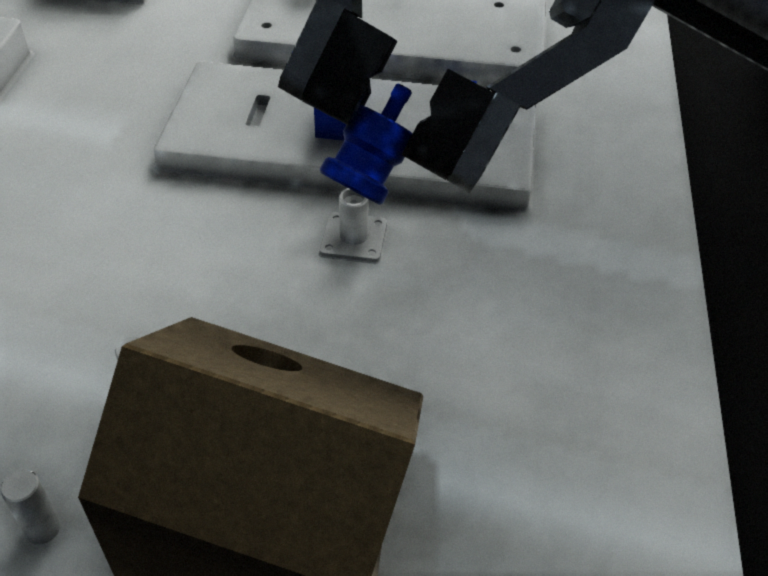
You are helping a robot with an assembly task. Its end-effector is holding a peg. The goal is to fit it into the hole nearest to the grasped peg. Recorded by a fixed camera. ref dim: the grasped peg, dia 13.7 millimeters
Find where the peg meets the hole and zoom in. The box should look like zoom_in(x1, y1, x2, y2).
zoom_in(90, 0, 540, 450)
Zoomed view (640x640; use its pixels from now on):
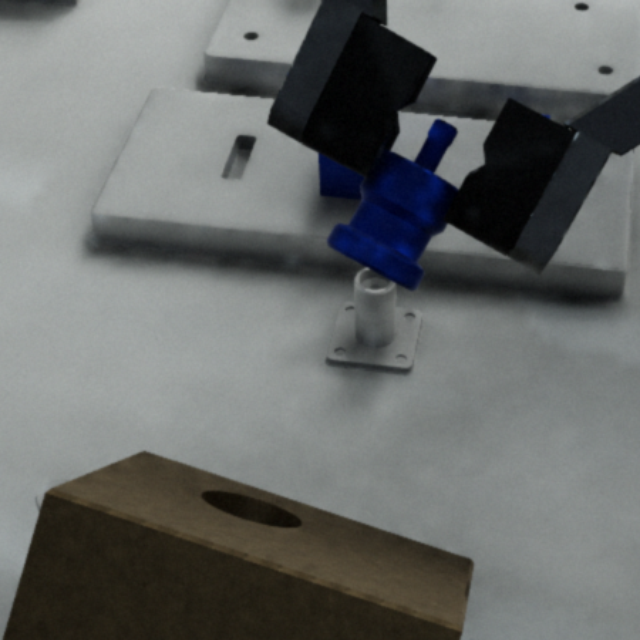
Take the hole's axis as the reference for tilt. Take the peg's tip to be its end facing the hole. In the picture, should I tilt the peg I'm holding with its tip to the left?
No
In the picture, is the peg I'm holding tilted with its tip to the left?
Yes
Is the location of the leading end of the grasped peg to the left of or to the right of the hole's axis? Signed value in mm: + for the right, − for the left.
5.6
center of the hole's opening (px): (251, 509)
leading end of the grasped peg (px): (369, 268)
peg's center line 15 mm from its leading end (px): (423, 168)
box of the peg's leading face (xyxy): [324, 244, 414, 293]
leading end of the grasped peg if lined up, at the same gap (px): (330, 255)
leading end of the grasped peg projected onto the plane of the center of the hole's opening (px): (290, 521)
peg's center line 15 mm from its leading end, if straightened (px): (403, 159)
